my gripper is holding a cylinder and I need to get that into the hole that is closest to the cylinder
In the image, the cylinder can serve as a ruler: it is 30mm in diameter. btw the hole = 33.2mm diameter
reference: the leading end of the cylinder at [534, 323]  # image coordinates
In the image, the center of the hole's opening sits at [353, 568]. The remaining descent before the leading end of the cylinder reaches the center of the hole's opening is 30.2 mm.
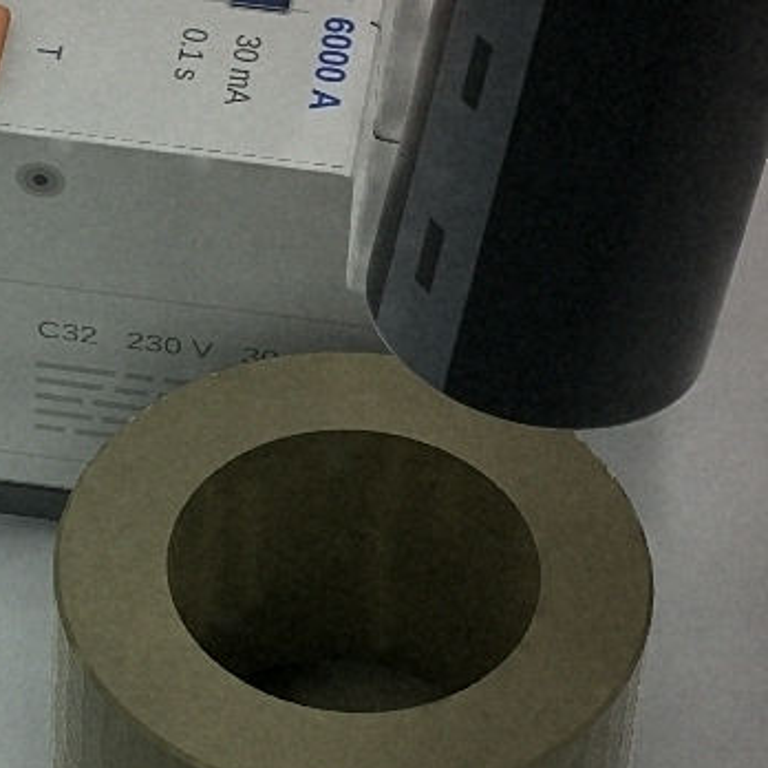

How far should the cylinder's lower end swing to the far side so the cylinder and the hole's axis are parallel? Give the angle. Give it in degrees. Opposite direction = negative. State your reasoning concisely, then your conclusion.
Lower end at [534, 323]
30 mm back along its center line: [610, 45]
If it were straight, that would be at [561, 74]
The difference has a component of 39.1 px to the far side
At about 8.54 px/mm, that's 39.1 / 8.54 = 4.6 mm
Its upper end leans asin(4.6 / 30) = 9° that way, so its lower end points to the near side
Final answer: 9
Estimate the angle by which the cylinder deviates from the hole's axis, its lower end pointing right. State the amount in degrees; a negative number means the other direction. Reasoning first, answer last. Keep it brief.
Lower end at [534, 323]
30 mm back along its center line: [610, 45]
If it were straight, that would be at [561, 74]
The difference has a component of 46.3 px right
At about 12.19 px/mm, that's 46.3 / 12.19 = 3.8 mm
Its upper end leans asin(3.8 / 30) = 7° that way, so its lower end points left
Final answer: -7
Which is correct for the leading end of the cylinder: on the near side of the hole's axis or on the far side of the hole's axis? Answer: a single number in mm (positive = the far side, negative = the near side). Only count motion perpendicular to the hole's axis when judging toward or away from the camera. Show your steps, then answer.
Lower end at [534, 323], hole at [353, 568]
Gap along the axis ≈ 30.2 mm
Pushed straight in, it lands at [509, 554]
Its miss has a component of 28.5 px to the far side
Scale that way ≈ 8.48 px/mm
Offset = 28.5 / 8.48 = 3.4 mm
Final answer: 3.4
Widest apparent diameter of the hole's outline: 375 px
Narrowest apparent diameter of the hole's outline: 281 px
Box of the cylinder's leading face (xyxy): [363, 213, 705, 437]
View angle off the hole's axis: 41 deg
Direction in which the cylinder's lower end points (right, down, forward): [-0.15, 0.75, 0.65]
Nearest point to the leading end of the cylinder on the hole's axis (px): [372, 337]
